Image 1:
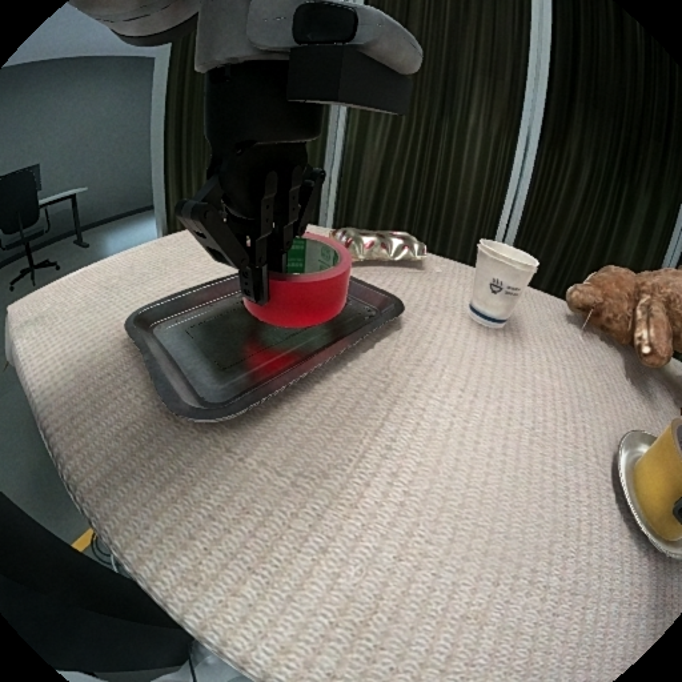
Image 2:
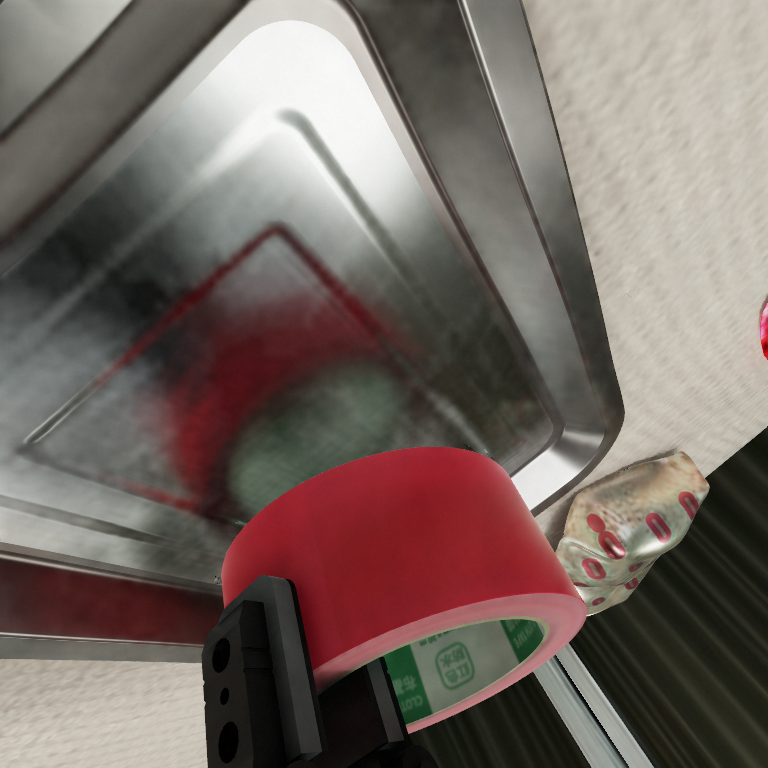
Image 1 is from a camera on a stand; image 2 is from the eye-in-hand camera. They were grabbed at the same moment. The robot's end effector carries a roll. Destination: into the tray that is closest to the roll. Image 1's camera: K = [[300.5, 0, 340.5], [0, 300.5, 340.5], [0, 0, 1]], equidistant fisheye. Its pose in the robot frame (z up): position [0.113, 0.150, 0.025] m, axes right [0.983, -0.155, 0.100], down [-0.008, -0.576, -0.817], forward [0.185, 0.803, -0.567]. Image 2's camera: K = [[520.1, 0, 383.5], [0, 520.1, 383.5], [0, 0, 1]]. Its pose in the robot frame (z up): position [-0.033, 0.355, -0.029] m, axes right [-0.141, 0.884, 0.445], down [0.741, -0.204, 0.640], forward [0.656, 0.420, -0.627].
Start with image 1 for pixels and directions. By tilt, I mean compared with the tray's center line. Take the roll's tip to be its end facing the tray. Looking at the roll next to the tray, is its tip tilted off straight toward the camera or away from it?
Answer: Its tip is tilted off away from the camera.

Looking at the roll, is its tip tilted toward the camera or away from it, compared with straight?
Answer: away

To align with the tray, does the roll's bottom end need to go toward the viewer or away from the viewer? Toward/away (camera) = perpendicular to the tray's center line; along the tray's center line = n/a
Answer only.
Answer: Toward

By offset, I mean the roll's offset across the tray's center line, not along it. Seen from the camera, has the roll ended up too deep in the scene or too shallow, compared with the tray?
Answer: Too deep

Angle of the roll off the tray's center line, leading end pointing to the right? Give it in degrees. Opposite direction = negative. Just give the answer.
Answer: 0
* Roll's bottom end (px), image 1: (294, 293)
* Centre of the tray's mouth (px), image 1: (267, 307)
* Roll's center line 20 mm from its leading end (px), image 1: (295, 275)
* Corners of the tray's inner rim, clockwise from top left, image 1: (129, 316), (299, 259), (403, 303), (201, 420)
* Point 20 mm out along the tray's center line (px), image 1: (266, 288)
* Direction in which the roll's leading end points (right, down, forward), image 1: [-0.12, 0.72, 0.69]
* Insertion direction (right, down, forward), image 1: [-0.10, 0.82, 0.57]
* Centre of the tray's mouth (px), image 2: (346, 483)
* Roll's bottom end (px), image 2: (378, 547)
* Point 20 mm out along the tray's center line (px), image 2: (374, 537)
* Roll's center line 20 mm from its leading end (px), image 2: (396, 604)
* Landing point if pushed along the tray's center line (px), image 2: (364, 522)
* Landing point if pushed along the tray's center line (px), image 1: (294, 302)

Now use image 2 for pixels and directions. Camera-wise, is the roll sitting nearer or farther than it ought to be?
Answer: farther
